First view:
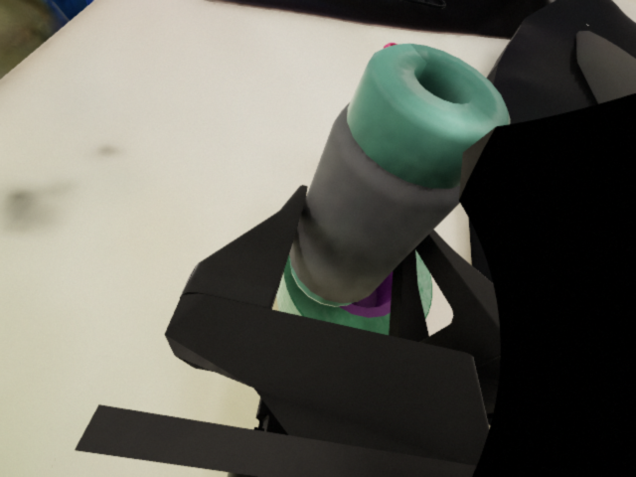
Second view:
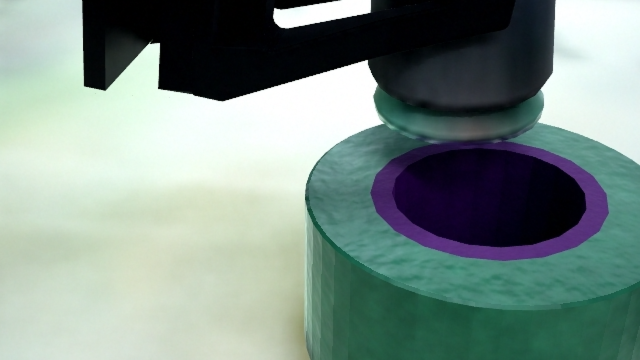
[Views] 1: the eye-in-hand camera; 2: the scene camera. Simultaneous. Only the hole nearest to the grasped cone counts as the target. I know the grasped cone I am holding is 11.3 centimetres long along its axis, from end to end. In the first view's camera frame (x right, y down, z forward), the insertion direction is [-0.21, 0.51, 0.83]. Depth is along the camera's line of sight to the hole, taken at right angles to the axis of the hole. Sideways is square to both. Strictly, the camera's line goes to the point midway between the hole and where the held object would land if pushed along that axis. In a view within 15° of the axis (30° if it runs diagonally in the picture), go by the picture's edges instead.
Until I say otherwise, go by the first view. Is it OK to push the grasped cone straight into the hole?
Not yet. Move the grasped cone 16.0 mm right and 20.2 mm away from the camera. Then guide it straight in.
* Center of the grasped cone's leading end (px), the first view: (330, 265)
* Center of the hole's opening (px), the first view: (360, 267)
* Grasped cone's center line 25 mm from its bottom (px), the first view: (342, 245)
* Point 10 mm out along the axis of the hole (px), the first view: (366, 260)
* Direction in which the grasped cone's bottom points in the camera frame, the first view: [-0.21, 0.49, 0.84]
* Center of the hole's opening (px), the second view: (488, 193)
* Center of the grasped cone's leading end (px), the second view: (457, 107)
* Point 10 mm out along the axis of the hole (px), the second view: (492, 162)
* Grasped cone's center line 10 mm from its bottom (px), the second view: (460, 76)
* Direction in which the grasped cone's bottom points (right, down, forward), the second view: [0.01, 0.86, 0.51]
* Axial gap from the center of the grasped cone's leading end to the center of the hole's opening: 14.5 mm
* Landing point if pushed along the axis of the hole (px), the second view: (453, 150)
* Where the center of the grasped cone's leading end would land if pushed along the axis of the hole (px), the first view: (325, 275)
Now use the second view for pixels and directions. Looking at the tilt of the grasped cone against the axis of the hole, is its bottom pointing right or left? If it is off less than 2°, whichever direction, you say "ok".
ok
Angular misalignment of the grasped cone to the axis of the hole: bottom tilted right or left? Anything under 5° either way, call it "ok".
ok
